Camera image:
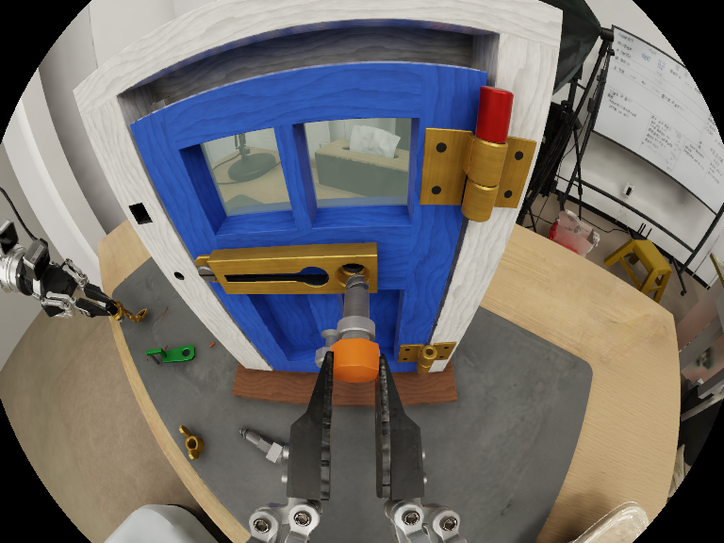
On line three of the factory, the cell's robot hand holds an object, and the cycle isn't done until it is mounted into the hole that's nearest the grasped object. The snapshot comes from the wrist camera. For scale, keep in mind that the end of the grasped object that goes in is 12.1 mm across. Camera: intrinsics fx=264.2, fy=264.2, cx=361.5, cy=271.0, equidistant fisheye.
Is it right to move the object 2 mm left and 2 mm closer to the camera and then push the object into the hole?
Not yet. That move goes the wrong way. Shift the object 2 mm left and 2 mm farther from the camera. Then push it straight in.
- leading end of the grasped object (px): (357, 273)
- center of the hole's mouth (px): (352, 275)
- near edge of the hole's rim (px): (353, 264)
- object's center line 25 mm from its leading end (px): (356, 313)
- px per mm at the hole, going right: 1.9
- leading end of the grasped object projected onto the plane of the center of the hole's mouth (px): (357, 272)
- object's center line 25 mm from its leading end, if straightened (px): (356, 313)
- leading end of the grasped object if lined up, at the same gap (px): (352, 276)
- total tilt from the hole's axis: 0 degrees
